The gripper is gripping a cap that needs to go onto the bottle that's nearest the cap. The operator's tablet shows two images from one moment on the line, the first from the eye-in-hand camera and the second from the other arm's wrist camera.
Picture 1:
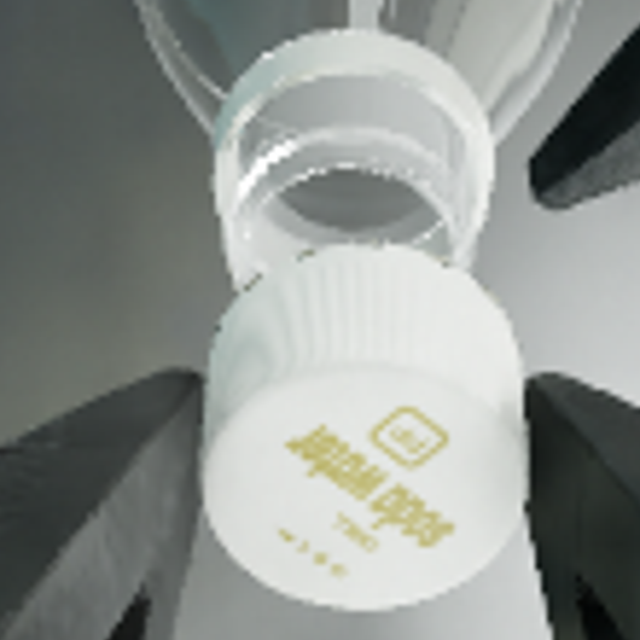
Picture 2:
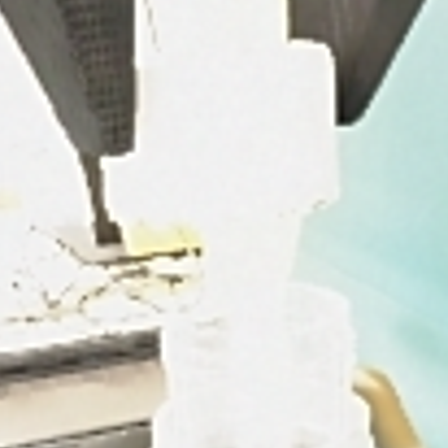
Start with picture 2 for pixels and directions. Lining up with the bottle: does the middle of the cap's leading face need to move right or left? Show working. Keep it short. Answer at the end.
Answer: Leading end at (222, 203), bottle at (256, 307)
Gap along the axis ≈ 13.6 mm
Pushed straight on, it lands at (228, 303)
Its miss has a component of 27.5 px left
Scale that way ≈ 7.33 px/mm
Offset = 27.5 / 7.33 = 3.8 mm
So: Right
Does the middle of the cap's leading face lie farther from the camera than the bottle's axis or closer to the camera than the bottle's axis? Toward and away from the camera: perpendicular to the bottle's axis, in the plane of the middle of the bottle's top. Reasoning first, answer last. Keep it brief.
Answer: Picture 2: leading end at (222, 203), bottle at (256, 307)
Picture 1: leading end at (365, 372), bottle at (349, 262)
Let g be the gap along the axis, d the offset away from picture 2's camera, and s the offset to the right in picture 2
s ≈ -3.7 mm
In picture 2 it looks 13.8 mm out along the axis: 0.96 g + 0.29 d = 13.8
In picture 1 it looks 10.7 mm out along the axis: 0.52 g + 0.74 d - 0.43 s = 10.7
Solving: g = 13.5 mm, d = 2.8 mm
So: Farther
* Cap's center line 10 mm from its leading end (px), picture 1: (365, 435)
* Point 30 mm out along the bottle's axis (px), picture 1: (343, 438)
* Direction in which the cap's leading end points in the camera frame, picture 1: [-0.05, -0.55, 0.83]
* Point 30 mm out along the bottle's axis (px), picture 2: (245, 69)
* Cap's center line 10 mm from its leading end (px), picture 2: (216, 123)
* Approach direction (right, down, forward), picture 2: [0.06, 0.89, 0.44]
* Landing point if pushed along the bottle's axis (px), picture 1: (366, 297)
